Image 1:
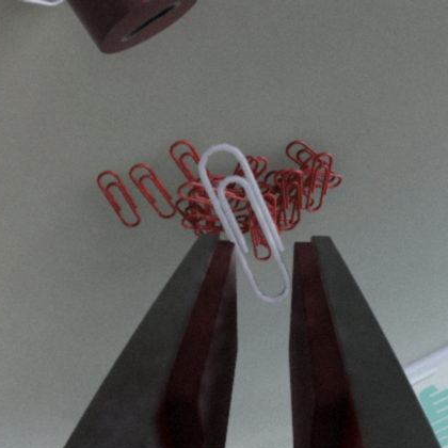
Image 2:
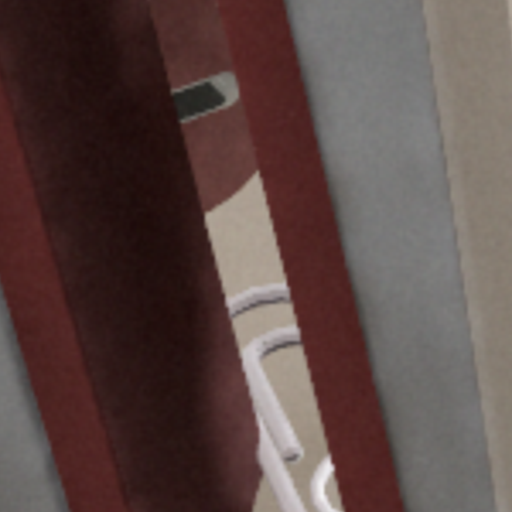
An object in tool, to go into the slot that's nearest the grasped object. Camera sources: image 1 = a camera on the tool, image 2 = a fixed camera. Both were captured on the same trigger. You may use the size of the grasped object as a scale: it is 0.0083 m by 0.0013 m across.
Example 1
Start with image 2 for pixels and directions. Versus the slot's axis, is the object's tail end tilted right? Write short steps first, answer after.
Leading end at [251, 292]
10 mm back along its center line: [291, 368]
If it were straight, that would be at [311, 363]
The difference has a component of 20.1 px left
At about 15.97 px/mm, that's 20.1 / 15.97 = 1.3 mm
Its tail end leans asin(1.3 / 10) = 7° that way, so its leading end points right
=> no
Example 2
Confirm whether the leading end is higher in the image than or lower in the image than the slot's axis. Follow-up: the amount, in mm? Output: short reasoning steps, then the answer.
Leading end at [251, 292], slot at [166, 111]
Gap along the axis ≈ 22.5 mm
Pushed straight in, it lands at [137, 157]
Its miss has a component of 43.3 px down in the image
Scale that way ≈ 13.35 px/mm
Offset = 43.3 / 13.35 = 3.2 mm
=> lower, 3.2 mm
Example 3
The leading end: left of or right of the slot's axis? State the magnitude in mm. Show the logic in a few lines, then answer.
Leading end at [251, 292], slot at [166, 111]
Gap along the axis ≈ 22.5 mm
Pushed straight in, it lands at [137, 157]
Its miss has a component of 28.5 px left
Scale that way ≈ 13.78 px/mm
Offset = 28.5 / 13.78 = 2.1 mm
=> left, 2.1 mm
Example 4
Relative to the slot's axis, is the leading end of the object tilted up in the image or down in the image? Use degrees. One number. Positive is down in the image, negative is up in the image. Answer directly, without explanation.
-1
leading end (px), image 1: [212, 145]
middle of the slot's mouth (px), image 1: [150, 21]
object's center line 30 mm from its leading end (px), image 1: [281, 299]
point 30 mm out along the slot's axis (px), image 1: [250, 177]
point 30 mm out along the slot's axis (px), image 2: [330, 291]
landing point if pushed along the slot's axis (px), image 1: [140, 33]
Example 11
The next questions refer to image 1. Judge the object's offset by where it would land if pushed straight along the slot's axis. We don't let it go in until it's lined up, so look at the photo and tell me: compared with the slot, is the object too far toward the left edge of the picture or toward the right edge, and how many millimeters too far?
Toward the left edge, 2.4 mm
